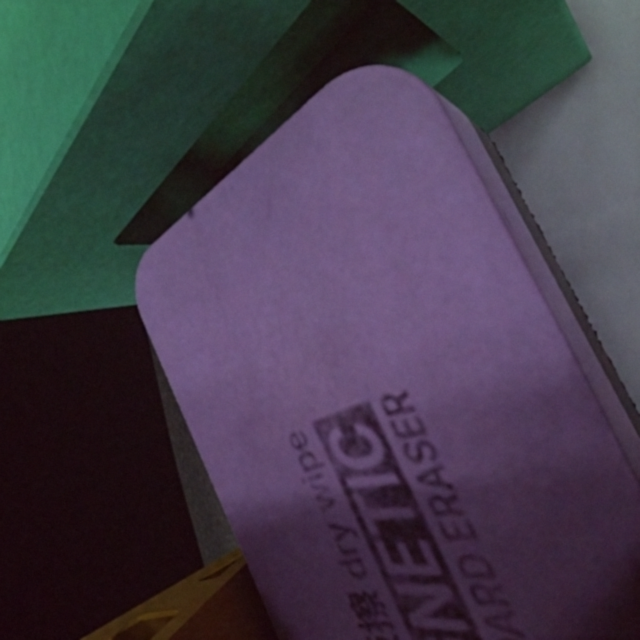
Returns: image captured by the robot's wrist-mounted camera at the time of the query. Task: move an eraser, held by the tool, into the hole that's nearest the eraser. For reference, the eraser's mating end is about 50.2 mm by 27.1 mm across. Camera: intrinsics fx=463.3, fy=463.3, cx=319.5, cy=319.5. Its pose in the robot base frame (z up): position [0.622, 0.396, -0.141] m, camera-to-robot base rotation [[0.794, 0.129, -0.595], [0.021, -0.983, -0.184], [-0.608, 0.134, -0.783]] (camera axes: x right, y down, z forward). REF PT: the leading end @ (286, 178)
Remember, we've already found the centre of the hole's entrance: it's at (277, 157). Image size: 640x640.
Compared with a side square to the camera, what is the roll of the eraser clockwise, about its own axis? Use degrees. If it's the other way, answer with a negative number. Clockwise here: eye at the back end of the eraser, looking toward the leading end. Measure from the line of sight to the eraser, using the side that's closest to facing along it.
-28
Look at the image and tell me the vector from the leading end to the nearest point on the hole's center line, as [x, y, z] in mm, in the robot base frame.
[-2.1, -1.3, -3.7]
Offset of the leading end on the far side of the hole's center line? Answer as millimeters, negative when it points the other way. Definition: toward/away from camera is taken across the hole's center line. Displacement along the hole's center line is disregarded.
-4.5
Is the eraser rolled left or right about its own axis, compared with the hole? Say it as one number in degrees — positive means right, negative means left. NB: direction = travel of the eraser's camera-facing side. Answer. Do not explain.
6
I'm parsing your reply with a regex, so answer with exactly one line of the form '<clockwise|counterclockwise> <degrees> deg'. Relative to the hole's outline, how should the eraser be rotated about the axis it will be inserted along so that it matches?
counterclockwise 6 deg
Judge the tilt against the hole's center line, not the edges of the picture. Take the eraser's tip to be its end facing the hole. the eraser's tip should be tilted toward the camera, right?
no
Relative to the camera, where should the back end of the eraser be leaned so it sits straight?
Toward the camera
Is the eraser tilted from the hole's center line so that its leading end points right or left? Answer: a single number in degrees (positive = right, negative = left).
-1
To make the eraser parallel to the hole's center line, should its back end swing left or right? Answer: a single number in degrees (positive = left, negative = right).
1
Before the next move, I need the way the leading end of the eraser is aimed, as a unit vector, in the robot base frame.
[-0.51, 0.86, 0.06]
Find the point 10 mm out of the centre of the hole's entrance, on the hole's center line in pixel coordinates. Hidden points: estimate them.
(303, 212)
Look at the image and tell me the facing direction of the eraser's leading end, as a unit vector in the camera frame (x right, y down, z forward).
[-0.43, -0.90, 0.10]
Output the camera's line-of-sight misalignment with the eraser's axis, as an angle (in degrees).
67
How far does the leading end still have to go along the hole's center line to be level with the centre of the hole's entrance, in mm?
5.9 mm
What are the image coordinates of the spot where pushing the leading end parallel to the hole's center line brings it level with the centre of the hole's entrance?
(271, 143)
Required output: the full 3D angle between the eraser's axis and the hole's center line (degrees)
3
